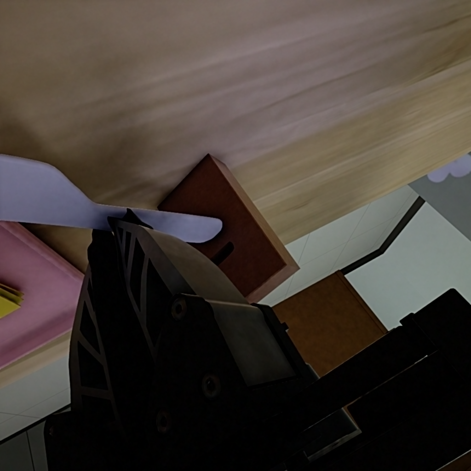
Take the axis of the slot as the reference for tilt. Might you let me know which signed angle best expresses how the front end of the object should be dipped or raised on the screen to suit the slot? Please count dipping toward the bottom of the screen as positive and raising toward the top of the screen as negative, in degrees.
+5°
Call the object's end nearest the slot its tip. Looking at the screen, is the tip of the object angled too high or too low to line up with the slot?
Too high
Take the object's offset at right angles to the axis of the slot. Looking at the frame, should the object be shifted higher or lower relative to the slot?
Lower
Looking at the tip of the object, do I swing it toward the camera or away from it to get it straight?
Toward
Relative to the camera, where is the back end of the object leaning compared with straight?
Toward the camera
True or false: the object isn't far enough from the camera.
False
